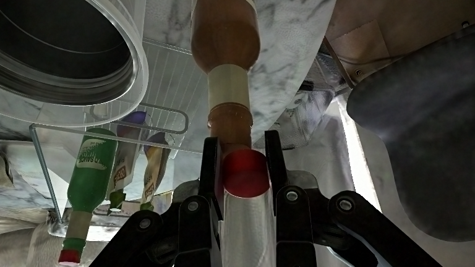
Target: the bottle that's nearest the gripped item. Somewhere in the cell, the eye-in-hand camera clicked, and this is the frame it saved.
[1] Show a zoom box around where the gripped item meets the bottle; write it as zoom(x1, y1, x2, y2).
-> zoom(200, 100, 310, 210)
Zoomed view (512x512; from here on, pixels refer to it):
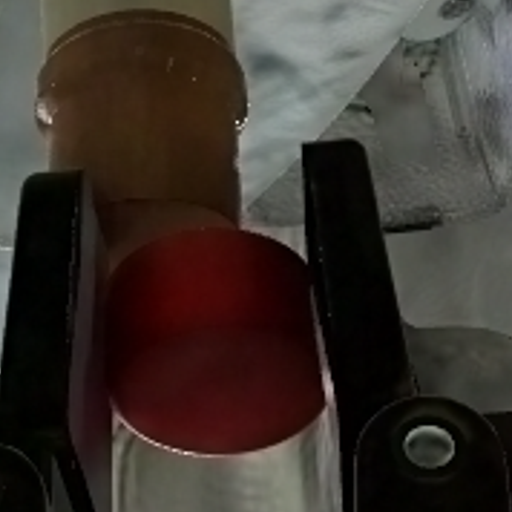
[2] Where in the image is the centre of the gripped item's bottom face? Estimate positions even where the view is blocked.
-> [211, 302]
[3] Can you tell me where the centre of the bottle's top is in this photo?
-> [147, 248]
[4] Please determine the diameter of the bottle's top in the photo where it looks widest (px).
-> 193 px
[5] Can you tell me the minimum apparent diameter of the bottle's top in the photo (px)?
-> 95 px
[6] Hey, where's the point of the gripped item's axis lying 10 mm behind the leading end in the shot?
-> [213, 376]
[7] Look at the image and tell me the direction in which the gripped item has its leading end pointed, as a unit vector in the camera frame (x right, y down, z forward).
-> [-0.01, -0.71, 0.70]
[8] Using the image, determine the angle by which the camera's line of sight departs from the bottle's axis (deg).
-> 61 degrees
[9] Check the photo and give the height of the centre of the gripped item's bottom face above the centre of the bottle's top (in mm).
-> 8.5 mm
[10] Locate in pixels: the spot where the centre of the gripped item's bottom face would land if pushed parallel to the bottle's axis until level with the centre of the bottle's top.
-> [208, 236]
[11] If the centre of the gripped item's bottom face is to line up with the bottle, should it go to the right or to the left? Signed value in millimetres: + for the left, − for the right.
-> 7.0
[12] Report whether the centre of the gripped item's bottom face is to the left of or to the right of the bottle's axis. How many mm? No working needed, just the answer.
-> right, 7.0 mm
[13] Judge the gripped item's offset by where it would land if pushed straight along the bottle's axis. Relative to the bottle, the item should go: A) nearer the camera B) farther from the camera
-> B
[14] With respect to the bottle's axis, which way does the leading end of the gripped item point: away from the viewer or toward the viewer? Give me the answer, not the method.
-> away
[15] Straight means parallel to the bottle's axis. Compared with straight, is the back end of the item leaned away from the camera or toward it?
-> Toward the camera
